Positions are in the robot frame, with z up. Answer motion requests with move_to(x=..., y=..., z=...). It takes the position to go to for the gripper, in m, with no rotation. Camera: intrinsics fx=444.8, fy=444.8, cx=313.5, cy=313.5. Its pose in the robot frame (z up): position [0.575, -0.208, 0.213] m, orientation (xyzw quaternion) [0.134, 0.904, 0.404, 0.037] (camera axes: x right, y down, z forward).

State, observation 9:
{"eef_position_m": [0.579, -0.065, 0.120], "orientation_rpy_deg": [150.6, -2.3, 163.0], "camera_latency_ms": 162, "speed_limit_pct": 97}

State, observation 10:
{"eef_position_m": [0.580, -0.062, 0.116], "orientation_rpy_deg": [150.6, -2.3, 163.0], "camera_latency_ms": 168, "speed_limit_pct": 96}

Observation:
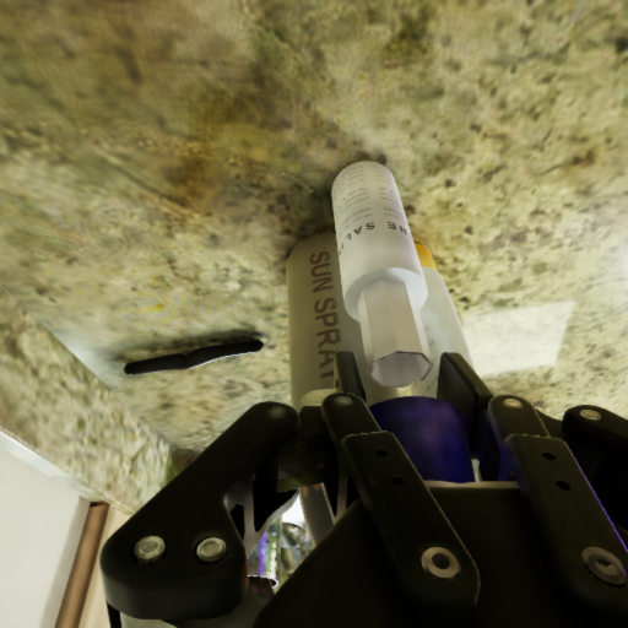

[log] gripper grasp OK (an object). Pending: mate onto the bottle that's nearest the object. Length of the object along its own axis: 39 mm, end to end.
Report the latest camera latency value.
168 ms
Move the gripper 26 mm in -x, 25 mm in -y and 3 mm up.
move_to(x=0.554, y=-0.087, z=0.119)
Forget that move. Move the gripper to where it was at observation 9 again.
move_to(x=0.579, y=-0.065, z=0.120)
